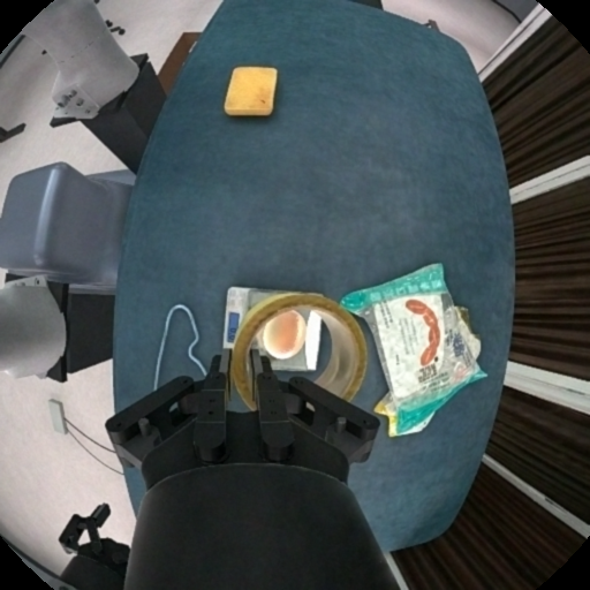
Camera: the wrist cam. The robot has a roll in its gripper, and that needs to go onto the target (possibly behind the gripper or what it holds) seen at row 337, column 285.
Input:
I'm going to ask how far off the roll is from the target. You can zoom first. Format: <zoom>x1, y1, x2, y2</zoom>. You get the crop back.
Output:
<zoom>180, 290, 360, 470</zoom>
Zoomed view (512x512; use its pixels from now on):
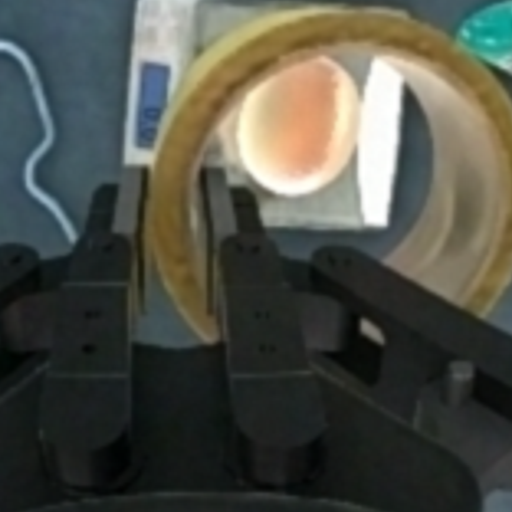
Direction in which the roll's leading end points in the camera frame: [-0.21, -0.02, 0.98]
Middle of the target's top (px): (301, 135)
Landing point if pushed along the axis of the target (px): (304, 143)

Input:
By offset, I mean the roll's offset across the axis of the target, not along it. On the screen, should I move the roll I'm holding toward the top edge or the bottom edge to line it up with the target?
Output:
top
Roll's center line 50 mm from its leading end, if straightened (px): (328, 204)

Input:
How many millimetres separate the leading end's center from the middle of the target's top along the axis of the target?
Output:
Unclear when looking along the axis: about 30 to 60 mm. A side view would settle it.
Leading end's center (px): (314, 168)
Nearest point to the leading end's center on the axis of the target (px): (310, 157)
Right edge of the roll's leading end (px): (463, 159)
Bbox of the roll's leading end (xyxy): [154, 8, 463, 313]

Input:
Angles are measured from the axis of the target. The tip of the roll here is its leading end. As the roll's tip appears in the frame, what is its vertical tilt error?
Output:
Tip tilted up

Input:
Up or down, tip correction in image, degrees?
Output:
Down 2°

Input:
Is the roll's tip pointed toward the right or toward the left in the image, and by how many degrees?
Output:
Toward the left, 7°

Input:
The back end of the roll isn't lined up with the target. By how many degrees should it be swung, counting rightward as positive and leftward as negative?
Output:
-7°
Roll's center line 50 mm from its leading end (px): (351, 210)
